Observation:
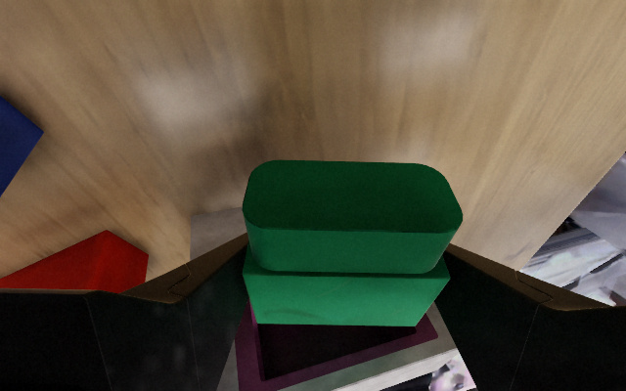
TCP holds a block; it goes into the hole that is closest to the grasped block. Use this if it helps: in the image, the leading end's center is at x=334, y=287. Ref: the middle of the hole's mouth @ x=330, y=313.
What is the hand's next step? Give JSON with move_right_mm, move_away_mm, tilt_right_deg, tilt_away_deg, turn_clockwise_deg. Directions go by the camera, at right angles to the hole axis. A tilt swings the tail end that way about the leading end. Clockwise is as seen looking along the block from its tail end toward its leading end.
{"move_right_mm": 0.0, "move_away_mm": -7.1, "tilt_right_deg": 0, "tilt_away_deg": 0, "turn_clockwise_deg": -16}

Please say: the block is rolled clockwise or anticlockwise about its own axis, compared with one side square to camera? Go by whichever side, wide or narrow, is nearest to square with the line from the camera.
anticlockwise
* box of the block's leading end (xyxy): [256, 255, 416, 326]
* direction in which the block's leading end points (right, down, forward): [-0.02, 0.71, 0.71]
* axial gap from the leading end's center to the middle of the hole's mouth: 10.5 mm
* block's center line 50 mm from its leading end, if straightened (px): x=348, y=210
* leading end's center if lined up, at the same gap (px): x=332, y=303
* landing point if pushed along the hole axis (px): x=332, y=298
